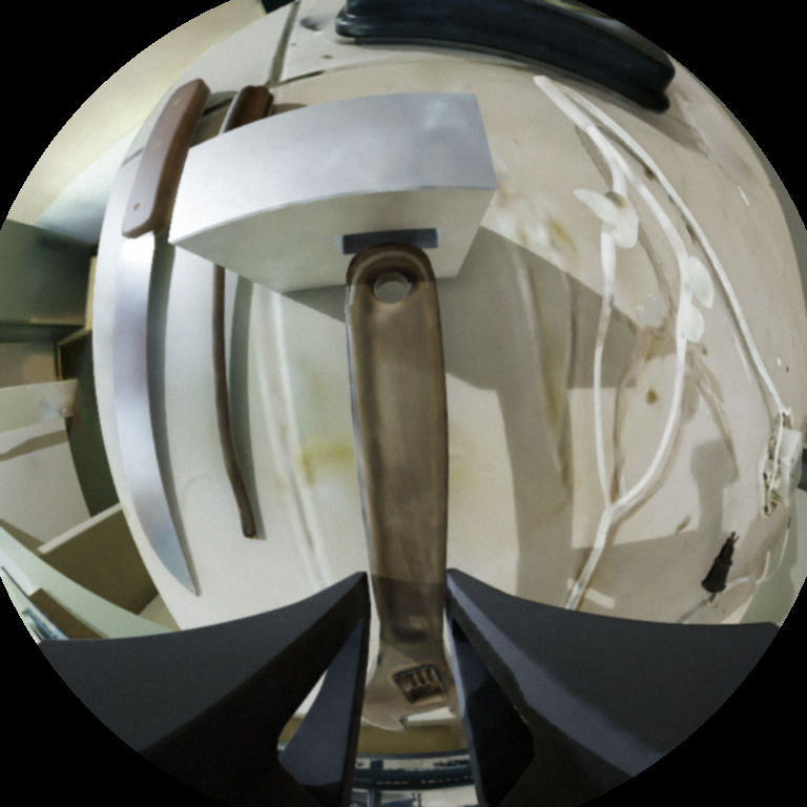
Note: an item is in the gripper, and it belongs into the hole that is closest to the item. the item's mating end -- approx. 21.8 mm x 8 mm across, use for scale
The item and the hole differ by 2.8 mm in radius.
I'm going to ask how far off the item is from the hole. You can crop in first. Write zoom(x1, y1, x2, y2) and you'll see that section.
zoom(150, 110, 560, 520)
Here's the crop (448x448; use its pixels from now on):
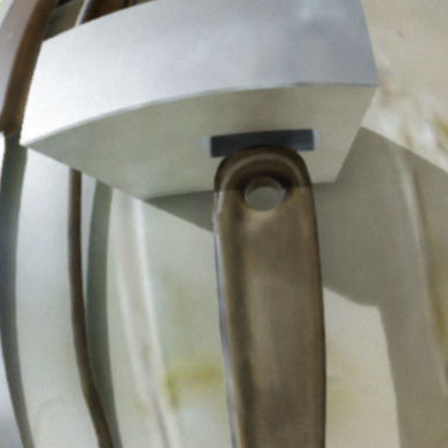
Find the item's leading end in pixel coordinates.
(261, 150)
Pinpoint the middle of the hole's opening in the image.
(259, 143)
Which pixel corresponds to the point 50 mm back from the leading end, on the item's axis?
(272, 364)
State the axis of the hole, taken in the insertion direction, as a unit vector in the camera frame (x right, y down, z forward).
[-0.05, -0.99, -0.13]
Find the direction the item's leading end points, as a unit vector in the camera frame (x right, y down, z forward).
[-0.05, -1.00, -0.02]
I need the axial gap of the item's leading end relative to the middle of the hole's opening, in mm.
2 mm
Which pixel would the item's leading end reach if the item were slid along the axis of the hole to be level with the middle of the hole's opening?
(260, 142)
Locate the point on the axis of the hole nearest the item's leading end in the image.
(260, 151)
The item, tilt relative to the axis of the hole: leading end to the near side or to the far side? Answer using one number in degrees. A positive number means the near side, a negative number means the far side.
-6.3
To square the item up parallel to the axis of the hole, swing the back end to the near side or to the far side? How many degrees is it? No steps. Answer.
Far side, 6.3°
